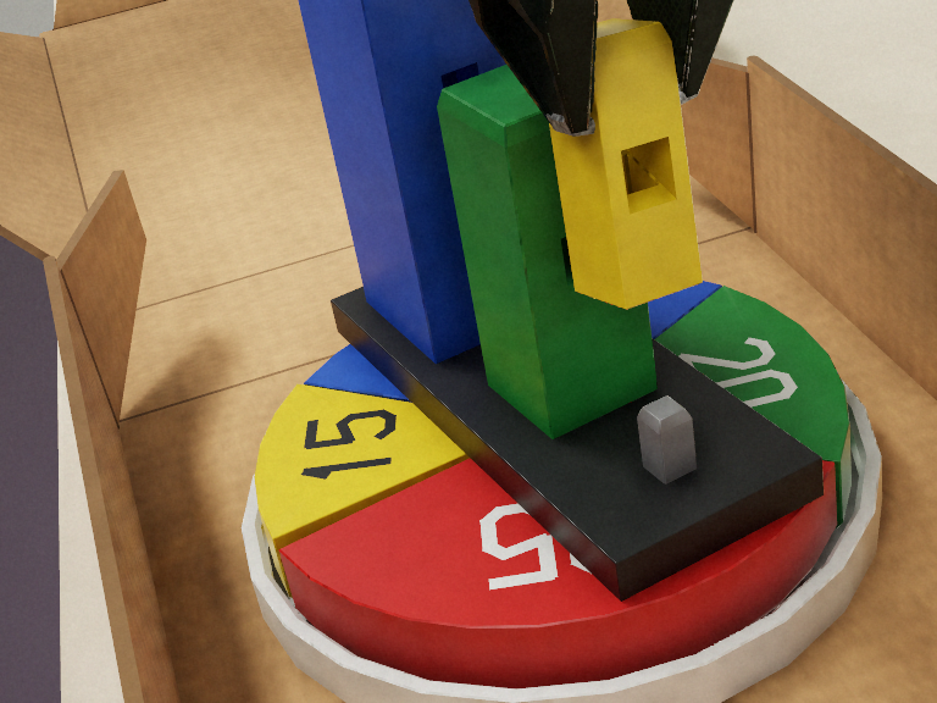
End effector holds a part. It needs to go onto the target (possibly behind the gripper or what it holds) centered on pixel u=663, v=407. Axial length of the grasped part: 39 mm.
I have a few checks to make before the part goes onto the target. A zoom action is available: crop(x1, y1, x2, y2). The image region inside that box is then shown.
crop(420, 0, 890, 470)
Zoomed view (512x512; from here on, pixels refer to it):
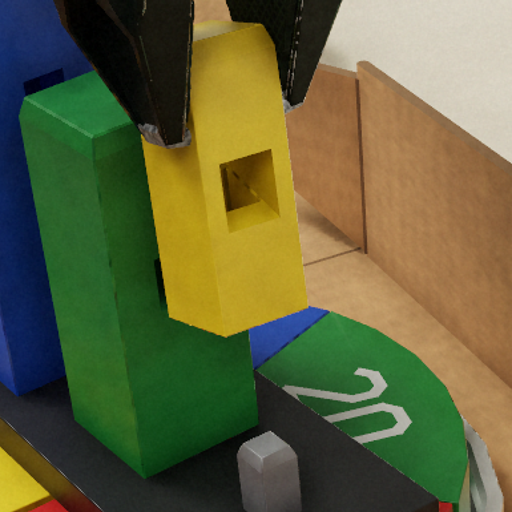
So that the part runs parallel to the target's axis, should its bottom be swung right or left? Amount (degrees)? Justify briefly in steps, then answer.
Bottom at (238, 313)
30 mm back along its center line: (208, 98)
If it were straight, that would be at (214, 113)
The difference has a component of 5.3 px left
At about 7.78 px/mm, that's 5.3 / 7.78 = 0.7 mm
Its upper end leans asin(0.7 / 30) = 1° that way, so its bottom points right
Answer: left, 1 degree
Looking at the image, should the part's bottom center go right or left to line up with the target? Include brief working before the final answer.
Bottom at (238, 313), target at (265, 443)
Gap along the axis ≈ 23.6 mm
Pushed straight on, it lands at (254, 452)
Its miss has a component of 11.9 px left
Scale that way ≈ 6.95 px/mm
Offset = 11.9 / 6.95 = 1.7 mm
Answer: right
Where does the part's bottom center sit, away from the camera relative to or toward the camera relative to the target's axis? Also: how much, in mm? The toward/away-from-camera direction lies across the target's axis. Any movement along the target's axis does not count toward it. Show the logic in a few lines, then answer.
Bottom at (238, 313), target at (265, 443)
Gap along the axis ≈ 23.6 mm
Pushed straight on, it lands at (254, 452)
Its miss has a component of 7.3 px toward the camera
Scale that way ≈ 4.04 px/mm
Offset = 7.3 / 4.04 = 1.8 mm
Answer: toward, 1.8 mm
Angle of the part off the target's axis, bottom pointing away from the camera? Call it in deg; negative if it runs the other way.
-13
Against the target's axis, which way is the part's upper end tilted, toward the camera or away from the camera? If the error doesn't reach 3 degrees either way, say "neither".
away
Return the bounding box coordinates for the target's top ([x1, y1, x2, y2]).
[237, 427, 293, 460]
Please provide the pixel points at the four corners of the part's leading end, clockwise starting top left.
(168, 318), (250, 290), (310, 308), (224, 338)
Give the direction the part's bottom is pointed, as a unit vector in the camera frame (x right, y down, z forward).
[0.17, 0.93, 0.33]
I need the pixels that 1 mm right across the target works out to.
6.9
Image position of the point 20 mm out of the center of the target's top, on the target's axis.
(252, 327)
